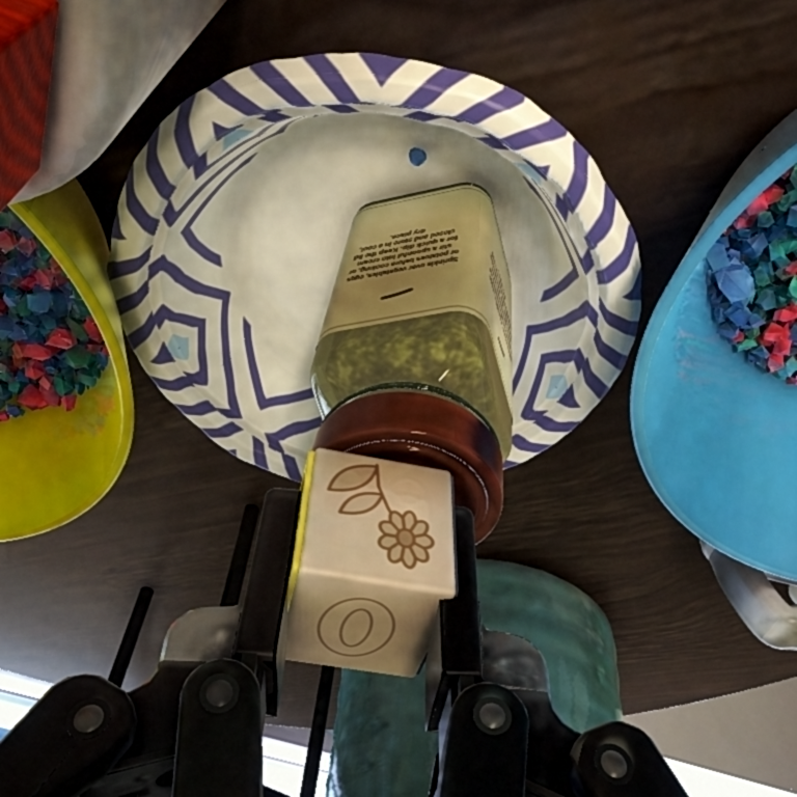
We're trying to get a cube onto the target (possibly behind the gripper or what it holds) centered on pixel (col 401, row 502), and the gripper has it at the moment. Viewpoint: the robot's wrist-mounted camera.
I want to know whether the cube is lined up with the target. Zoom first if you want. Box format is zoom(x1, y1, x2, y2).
zoom(160, 240, 580, 660)
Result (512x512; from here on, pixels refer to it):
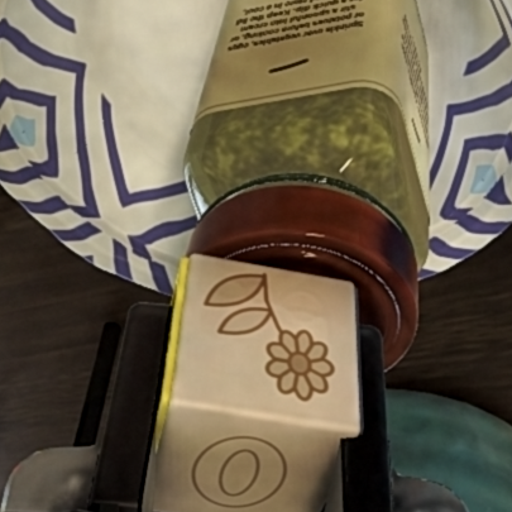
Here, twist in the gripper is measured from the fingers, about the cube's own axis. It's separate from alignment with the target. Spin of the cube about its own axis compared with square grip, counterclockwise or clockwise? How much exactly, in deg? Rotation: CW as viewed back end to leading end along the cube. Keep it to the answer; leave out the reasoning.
7° clockwise
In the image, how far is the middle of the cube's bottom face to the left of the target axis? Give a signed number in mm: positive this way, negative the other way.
7.3
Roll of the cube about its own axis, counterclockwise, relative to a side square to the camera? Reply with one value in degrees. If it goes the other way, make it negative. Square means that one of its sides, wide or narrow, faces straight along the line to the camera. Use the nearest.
-10
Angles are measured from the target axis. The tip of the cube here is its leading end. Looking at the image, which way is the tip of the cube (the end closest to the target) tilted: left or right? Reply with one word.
left
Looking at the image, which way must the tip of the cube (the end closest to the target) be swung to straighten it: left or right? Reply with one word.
right
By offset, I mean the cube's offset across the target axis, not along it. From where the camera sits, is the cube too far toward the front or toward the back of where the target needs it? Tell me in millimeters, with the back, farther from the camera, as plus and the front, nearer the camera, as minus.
-2.8 mm
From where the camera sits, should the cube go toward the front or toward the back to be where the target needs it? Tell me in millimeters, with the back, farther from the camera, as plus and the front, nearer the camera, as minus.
+2.8 mm
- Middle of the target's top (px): (294, 319)
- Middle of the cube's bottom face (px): (252, 322)
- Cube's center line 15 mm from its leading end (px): (248, 393)
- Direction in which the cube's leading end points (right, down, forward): [0.02, -0.66, 0.75]
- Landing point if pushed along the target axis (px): (255, 304)
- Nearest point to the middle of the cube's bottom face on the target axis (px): (292, 338)
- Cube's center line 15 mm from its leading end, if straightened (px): (241, 393)
